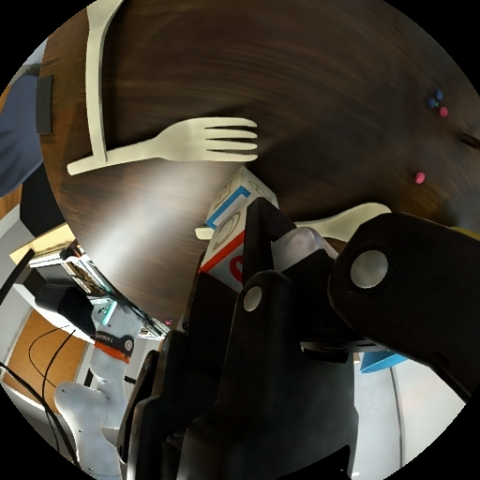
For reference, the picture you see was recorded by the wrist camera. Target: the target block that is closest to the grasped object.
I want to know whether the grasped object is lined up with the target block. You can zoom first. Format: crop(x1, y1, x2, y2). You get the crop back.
crop(180, 120, 380, 320)
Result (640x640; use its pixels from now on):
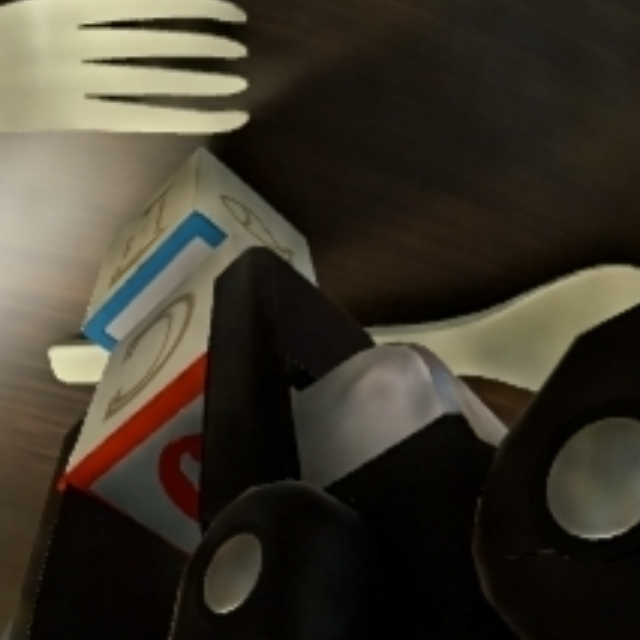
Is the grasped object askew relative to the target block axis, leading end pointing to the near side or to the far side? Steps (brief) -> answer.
If it were straight, the grasped object would be seen about 37° from end-on
It's seen about 34° from end-on
Its back end leans 37 - 34 = 3° to the near side, so its leading end points to the far side
=> Far side
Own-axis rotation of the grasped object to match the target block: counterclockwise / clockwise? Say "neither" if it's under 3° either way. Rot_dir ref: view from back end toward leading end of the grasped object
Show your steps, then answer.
Across its leading end, its midline runs from [168, 291] to [306, 408]
Matched to the target block, that would run from [168, 292] to [306, 407]
So it's rolled about 0°
=> neither
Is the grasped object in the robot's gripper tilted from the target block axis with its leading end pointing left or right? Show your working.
Leading end at [241, 352]
10 mm back along its center line: [236, 391]
If it were straight, that would be at [240, 395]
The difference has a component of 4.0 px left
At about 7.12 px/mm, that's 4.0 / 7.12 = 0.6 mm
Its back end leans asin(0.6 / 10) = 3° that way, so its leading end points right
=> Right
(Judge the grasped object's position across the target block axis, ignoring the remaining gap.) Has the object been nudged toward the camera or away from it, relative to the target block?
Away from it
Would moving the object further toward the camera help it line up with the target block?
Yes
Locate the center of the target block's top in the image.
[201, 330]
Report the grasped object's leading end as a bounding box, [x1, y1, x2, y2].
[110, 227, 374, 451]
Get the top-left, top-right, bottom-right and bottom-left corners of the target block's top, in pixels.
[195, 210], [332, 326], [206, 424], [76, 335]
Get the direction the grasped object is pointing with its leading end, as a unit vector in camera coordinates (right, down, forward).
[0.13, -0.59, 0.80]
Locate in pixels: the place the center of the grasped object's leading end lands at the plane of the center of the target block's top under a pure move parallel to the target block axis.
[241, 339]
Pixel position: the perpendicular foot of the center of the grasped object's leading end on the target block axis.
[200, 343]
